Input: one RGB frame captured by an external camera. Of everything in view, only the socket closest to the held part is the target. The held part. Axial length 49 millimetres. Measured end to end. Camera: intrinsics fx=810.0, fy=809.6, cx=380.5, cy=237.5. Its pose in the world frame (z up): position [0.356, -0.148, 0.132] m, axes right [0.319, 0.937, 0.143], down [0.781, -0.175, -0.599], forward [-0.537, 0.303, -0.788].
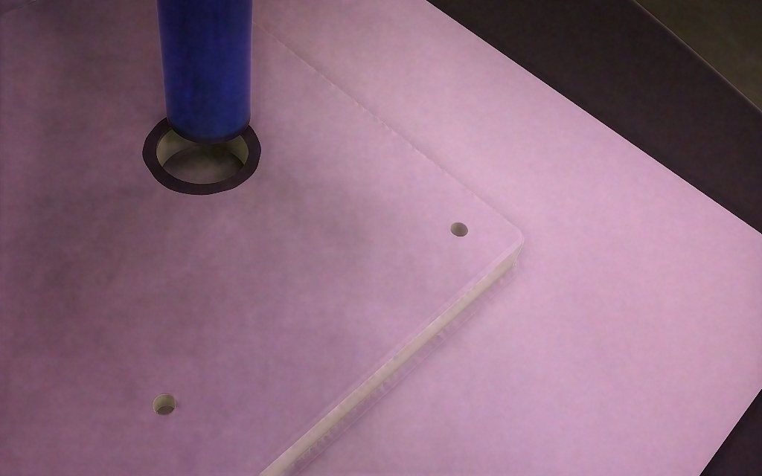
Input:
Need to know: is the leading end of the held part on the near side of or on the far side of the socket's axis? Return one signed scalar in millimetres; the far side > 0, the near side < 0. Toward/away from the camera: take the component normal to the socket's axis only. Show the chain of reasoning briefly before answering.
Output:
Leading end at (209, 115), socket at (202, 149)
Gap along the axis ≈ 0.2 mm
Pushed straight in, it lands at (209, 116)
Its miss has a component of 32.9 px to the far side
Scale that way ≈ 3.75 px/mm
Offset = 32.9 / 3.75 = 8.8 mm
Final answer: 8.8
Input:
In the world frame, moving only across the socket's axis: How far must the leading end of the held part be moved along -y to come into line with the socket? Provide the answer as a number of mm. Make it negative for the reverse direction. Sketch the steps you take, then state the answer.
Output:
Move right ≈ -1.4 mm, along [0.17, 0.99, 0.00]
Move to the far side ≈ -8.8 mm, along [-0.99, 0.17, 0.00]
y: -1.4 × 0.99 + -8.8 × 0.17 = -2.9 mm
Final answer: 2.9
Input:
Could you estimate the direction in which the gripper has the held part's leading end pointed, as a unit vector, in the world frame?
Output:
[0.00, 0.00, -1.00]
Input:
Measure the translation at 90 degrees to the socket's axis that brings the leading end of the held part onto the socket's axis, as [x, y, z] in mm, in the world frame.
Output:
[8.4, -2.9, 0.0]
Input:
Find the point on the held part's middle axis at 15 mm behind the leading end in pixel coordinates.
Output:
(206, 56)
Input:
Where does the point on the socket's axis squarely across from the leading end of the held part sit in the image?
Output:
(202, 149)
